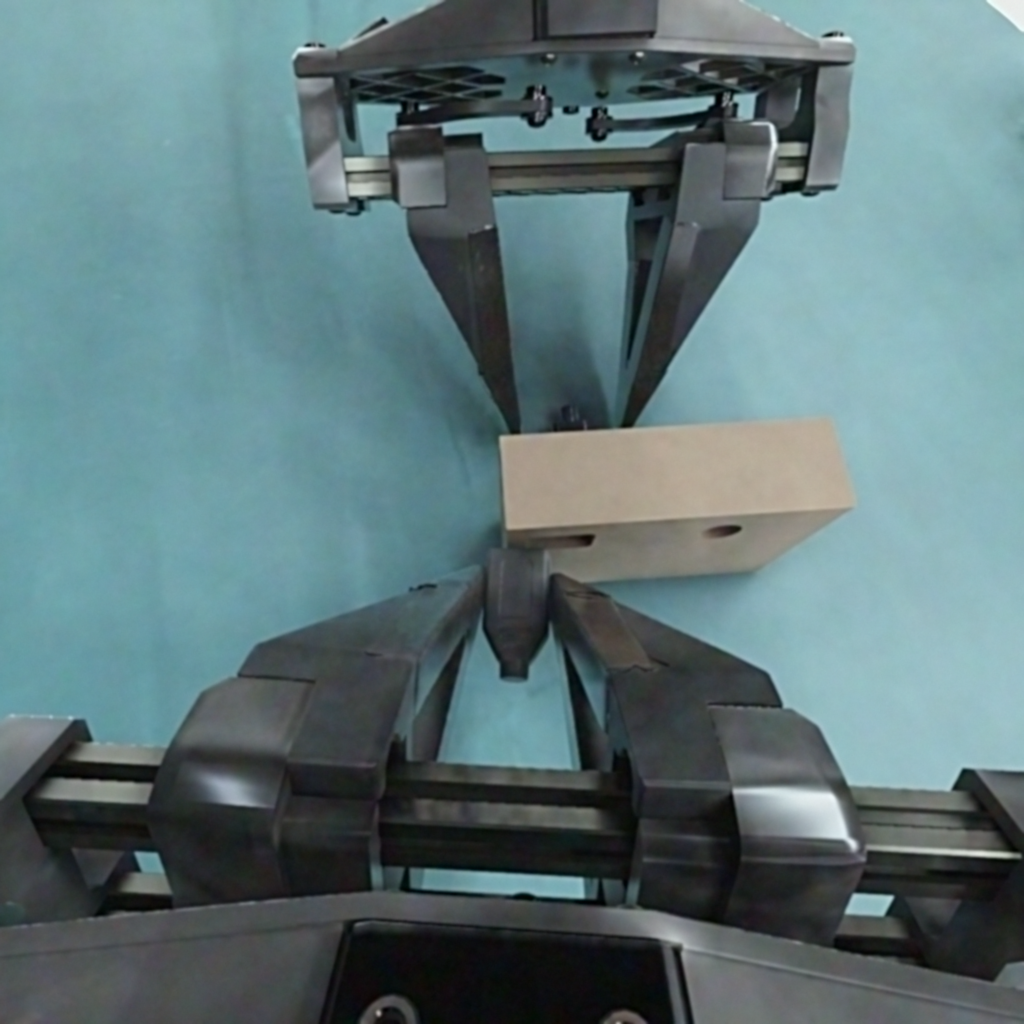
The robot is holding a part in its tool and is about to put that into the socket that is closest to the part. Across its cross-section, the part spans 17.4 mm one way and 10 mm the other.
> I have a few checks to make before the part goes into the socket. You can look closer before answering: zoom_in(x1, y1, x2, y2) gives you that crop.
zoom_in(350, 400, 640, 690)
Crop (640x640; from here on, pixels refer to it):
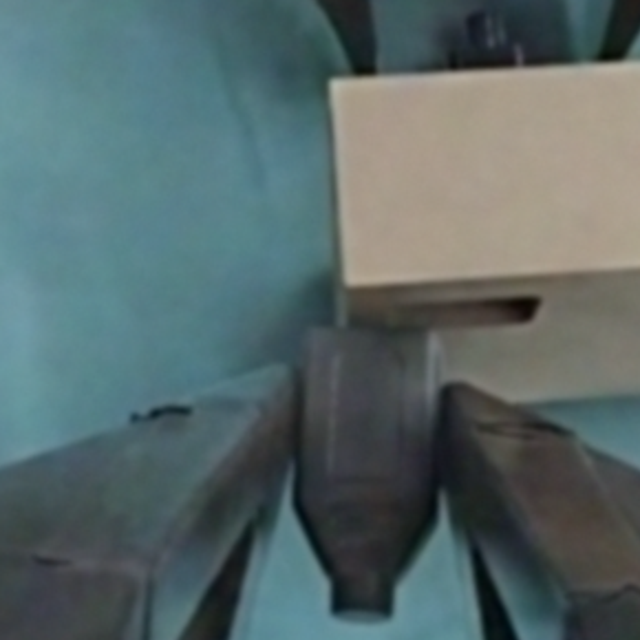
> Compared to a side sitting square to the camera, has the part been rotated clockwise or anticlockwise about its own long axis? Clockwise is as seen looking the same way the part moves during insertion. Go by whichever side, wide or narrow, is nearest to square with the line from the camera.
anticlockwise
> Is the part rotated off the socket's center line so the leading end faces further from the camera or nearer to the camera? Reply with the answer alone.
further
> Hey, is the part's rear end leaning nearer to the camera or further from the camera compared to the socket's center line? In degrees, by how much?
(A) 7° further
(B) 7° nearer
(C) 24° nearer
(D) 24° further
B
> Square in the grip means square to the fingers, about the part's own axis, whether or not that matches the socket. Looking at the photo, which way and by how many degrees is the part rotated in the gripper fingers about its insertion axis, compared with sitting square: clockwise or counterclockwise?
counterclockwise, 6°
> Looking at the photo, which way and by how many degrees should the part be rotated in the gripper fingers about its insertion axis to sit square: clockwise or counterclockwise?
clockwise, 6°
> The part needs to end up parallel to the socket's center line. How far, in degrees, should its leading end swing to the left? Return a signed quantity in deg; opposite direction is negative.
6
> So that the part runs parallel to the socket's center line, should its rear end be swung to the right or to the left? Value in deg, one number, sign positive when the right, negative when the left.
6
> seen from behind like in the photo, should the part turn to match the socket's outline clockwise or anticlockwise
clockwise
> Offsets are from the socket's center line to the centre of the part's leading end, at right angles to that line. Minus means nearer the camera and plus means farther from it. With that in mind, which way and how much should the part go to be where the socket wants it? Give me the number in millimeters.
-2.8 mm
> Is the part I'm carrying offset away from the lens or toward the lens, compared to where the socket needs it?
It's offset away from the lens.
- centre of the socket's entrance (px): [461, 314]
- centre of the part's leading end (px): [374, 339]
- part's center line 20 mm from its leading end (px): [367, 491]
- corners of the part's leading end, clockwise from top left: [301, 322], [441, 323], [443, 354], [311, 353]
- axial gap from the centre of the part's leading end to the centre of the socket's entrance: 1.3 mm
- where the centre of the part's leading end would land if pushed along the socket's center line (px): [373, 329]
